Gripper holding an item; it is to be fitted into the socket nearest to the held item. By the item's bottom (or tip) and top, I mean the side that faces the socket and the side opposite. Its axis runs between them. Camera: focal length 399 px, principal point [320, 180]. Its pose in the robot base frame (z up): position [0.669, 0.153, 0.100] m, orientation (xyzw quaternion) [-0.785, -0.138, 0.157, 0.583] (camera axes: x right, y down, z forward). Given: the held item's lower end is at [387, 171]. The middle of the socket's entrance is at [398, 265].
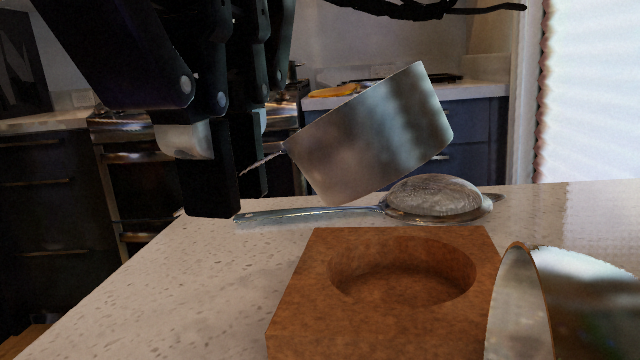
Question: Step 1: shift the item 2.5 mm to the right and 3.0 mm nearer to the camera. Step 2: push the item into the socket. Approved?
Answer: No. That move goes the wrong way. Tilt the item's top 27° to the right and 5° nearer to the camera, pivoting on its bottom. Shift the item 2.5 mm to the right and 3.0 mm further from the camera. Then slide it straight in.
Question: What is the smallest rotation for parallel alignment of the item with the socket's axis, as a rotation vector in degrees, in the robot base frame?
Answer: [-2, 27, 0]
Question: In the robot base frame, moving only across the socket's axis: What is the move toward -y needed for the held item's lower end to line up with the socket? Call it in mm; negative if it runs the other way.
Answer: -3.6
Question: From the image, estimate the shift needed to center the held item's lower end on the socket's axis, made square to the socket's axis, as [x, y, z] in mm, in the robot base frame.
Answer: [1.7, 3.6, 0.0]
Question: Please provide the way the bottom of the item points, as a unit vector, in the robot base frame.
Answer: [0.46, 0.03, -0.89]
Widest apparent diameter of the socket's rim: 150 px
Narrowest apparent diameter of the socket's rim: 73 px
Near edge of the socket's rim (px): [400, 308]
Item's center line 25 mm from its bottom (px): [353, 110]
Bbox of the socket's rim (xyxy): [326, 235, 476, 308]
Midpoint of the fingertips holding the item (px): [229, 203]
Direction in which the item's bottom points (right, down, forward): [0.50, 0.86, 0.08]
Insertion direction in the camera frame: [0.09, 0.96, 0.27]
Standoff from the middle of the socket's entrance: 39.2 mm
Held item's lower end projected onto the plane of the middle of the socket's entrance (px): [391, 269]
